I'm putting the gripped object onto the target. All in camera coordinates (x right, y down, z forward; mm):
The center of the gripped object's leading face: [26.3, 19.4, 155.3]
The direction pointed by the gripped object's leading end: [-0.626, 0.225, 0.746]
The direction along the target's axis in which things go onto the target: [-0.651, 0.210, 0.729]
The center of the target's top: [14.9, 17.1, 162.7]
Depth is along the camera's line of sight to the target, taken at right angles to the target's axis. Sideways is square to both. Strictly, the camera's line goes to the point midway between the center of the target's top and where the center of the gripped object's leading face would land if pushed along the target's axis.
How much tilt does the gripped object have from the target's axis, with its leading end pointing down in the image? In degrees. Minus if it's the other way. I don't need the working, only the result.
1

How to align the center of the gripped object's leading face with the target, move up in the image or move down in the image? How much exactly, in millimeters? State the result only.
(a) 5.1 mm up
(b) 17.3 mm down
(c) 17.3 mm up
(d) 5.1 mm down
a

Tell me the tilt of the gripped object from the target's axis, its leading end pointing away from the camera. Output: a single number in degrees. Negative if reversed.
2

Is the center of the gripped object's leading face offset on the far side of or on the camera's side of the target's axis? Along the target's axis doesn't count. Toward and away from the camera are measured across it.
far side
